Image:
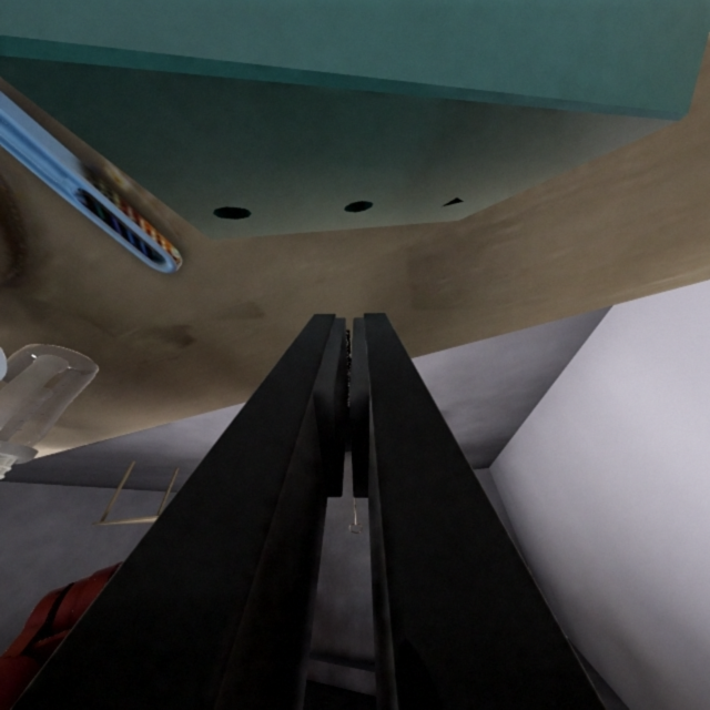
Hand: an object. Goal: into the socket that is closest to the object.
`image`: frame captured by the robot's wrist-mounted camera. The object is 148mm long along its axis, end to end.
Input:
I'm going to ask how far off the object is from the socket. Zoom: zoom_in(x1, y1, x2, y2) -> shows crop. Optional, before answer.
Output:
zoom_in(230, 130, 530, 430)
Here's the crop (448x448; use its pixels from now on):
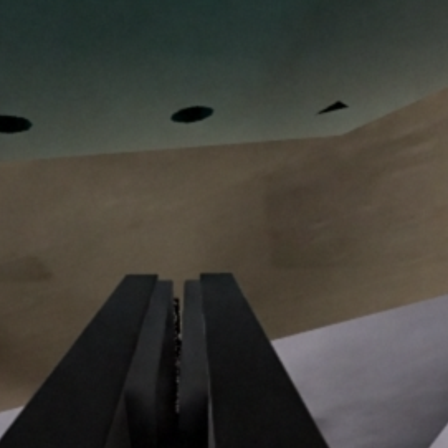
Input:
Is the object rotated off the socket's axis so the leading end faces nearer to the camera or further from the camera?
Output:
nearer
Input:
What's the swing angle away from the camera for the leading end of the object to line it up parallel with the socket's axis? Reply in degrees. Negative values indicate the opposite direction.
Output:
14
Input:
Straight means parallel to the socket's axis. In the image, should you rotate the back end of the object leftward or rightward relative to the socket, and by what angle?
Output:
Rightward, 7°
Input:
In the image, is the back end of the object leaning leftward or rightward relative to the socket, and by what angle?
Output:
Leftward, 7°
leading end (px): (176, 297)
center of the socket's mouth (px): (192, 115)
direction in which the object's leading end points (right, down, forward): [-0.02, -0.85, -0.53]
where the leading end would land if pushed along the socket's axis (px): (149, 121)
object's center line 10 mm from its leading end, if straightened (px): (184, 344)
